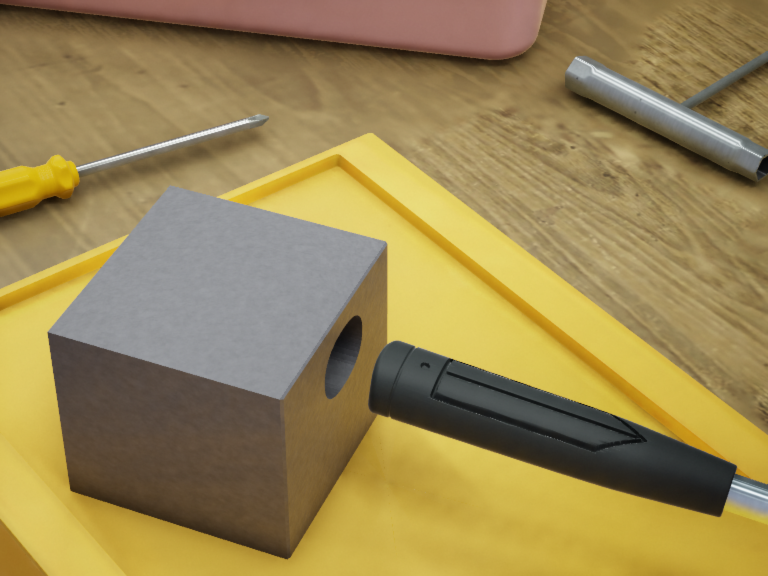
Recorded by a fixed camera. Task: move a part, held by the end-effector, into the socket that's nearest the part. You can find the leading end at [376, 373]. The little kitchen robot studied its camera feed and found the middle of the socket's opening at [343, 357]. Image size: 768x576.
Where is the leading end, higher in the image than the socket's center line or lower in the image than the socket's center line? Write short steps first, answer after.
Leading end at [376, 373], socket at [343, 357]
Gap along the axis ≈ 8.7 mm
Pushed straight in, it lands at [341, 363]
Its miss has a component of 6.5 px toward the bottom of the picture
Scale that way ≈ 4.39 px/mm
Offset = 6.5 / 4.39 = 1.5 mm
So: lower
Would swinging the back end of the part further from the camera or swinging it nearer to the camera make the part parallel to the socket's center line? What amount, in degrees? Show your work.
If it were straight, the part would be seen about 73° from end-on
It's seen about 79° from end-on
Its back end leans 79 - 73 = 6° further from the camera, so its leading end points nearer to the camera
So: 6 degrees nearer
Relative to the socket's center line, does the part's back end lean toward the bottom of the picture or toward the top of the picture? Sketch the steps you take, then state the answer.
Leading end at [376, 373]
50 mm back along its center line: [586, 444]
If it were straight, that would be at [587, 432]
The difference has a component of 11.9 px toward the bottom of the picture
At about 4.55 px/mm, that's 11.9 / 4.55 = 2.6 mm
Its back end leans asin(2.6 / 50) = 3° that way, so its leading end points toward the top of the picture
So: down
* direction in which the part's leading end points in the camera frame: [-0.93, -0.31, 0.21]
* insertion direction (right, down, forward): [-0.92, -0.25, 0.30]
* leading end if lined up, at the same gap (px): [379, 367]
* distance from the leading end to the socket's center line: 1.6 mm
